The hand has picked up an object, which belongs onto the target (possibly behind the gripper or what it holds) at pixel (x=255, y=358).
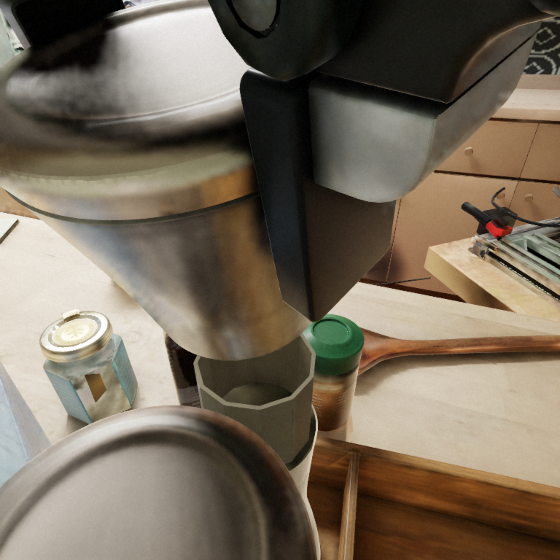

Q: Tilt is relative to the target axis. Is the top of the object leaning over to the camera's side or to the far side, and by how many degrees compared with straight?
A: To the camera's side, 15.7 degrees.
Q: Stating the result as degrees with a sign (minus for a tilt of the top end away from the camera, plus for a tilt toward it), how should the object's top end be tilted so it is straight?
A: -15.7°
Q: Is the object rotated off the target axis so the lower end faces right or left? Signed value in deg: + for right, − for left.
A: +8.5
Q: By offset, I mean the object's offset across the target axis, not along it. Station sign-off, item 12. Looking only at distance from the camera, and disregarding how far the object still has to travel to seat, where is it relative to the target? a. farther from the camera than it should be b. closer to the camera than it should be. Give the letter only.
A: b
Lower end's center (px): (241, 284)
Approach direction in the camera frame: [0.00, 0.83, 0.56]
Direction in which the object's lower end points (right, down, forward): [0.12, 0.63, 0.77]
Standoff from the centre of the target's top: 36 mm
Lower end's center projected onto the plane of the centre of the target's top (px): (247, 371)
